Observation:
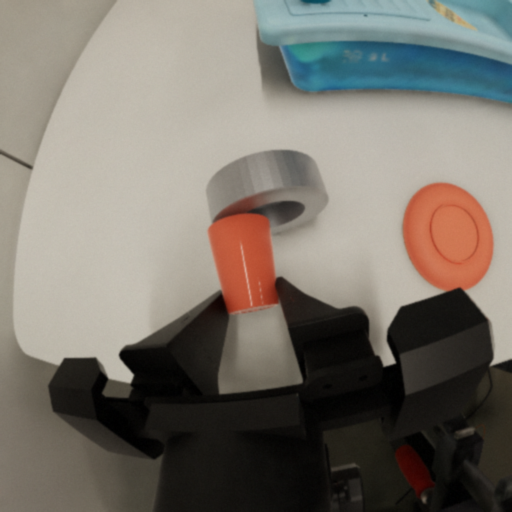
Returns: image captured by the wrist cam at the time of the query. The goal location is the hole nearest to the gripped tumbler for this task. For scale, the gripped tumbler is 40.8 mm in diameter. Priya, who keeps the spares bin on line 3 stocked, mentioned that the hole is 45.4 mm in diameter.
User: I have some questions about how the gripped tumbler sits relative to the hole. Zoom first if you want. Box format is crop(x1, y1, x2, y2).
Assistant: crop(100, 150, 340, 390)
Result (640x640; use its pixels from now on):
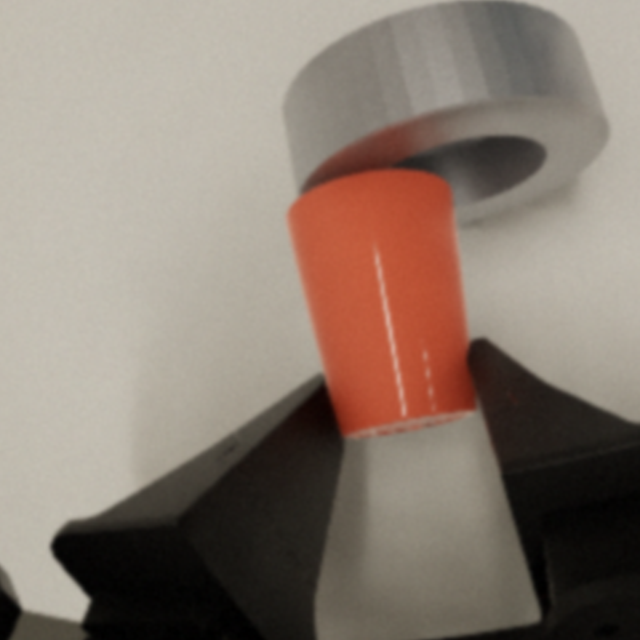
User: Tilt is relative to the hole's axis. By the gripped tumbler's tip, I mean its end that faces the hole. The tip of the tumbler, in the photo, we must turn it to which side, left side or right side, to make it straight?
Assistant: left
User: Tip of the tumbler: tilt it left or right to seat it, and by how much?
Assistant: Left by 2°
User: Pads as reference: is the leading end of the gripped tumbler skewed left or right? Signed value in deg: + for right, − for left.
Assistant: -1
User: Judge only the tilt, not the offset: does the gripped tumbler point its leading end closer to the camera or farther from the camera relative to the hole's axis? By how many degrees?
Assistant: 3 degrees farther
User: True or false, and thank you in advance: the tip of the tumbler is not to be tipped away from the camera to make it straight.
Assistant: True
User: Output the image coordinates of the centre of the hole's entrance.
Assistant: [457, 178]
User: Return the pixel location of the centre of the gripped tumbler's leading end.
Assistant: [369, 207]
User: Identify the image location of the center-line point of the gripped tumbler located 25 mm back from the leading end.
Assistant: [387, 306]
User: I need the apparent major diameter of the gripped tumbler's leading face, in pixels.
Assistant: 169
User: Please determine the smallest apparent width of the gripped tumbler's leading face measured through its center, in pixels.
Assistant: 66
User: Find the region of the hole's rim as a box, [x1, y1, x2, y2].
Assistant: [366, 135, 546, 213]
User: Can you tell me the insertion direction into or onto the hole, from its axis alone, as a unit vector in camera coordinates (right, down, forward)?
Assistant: [-0.22, -0.95, 0.22]
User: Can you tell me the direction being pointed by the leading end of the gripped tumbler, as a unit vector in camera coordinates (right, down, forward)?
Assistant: [-0.19, -0.94, 0.28]
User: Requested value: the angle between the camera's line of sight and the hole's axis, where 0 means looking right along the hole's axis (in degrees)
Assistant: 70
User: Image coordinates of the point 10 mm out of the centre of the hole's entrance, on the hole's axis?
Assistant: [467, 215]
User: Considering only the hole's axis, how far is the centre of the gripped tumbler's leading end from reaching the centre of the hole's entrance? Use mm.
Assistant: 2.7 mm
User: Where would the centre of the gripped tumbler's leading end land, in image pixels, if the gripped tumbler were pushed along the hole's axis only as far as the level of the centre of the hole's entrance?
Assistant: [366, 197]
